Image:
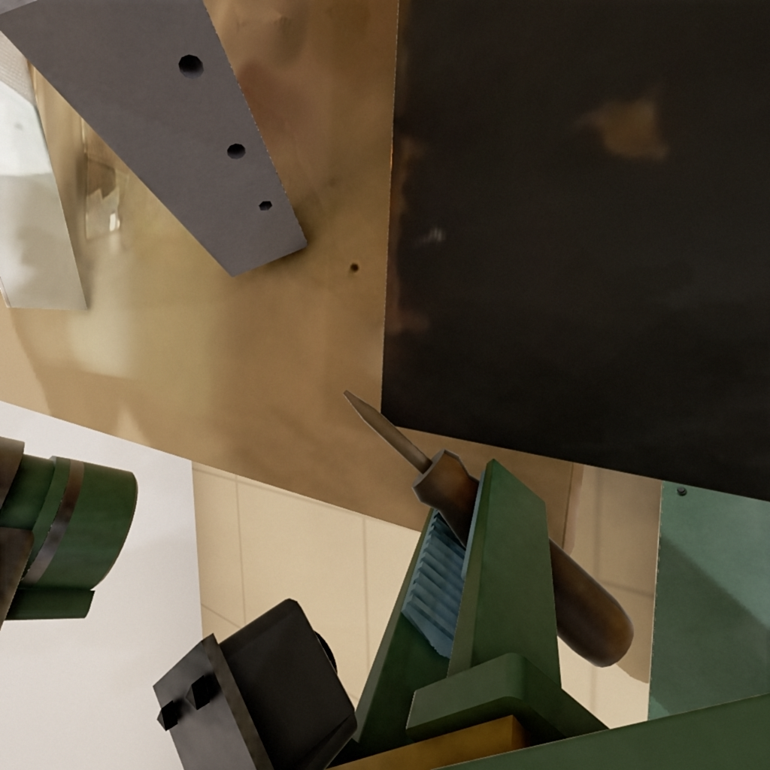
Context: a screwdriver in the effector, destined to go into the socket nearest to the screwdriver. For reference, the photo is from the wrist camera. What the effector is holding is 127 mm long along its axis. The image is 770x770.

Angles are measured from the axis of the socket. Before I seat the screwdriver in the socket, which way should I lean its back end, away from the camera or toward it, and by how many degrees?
Toward the camera, by 3 degrees.
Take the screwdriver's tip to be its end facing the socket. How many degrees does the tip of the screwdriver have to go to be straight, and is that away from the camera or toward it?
3°, away from the camera
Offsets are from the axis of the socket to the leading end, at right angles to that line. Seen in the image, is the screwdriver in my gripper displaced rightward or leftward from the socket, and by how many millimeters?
Rightward, 2.8 mm
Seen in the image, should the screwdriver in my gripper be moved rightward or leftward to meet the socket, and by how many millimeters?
Leftward, 2.8 mm
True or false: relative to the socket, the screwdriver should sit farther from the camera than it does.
False
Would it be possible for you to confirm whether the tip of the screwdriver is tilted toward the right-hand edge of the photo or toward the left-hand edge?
It is tilted toward the left-hand edge.
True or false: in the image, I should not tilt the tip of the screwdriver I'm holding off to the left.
True
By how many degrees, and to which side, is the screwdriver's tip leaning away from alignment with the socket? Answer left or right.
24 degrees, left
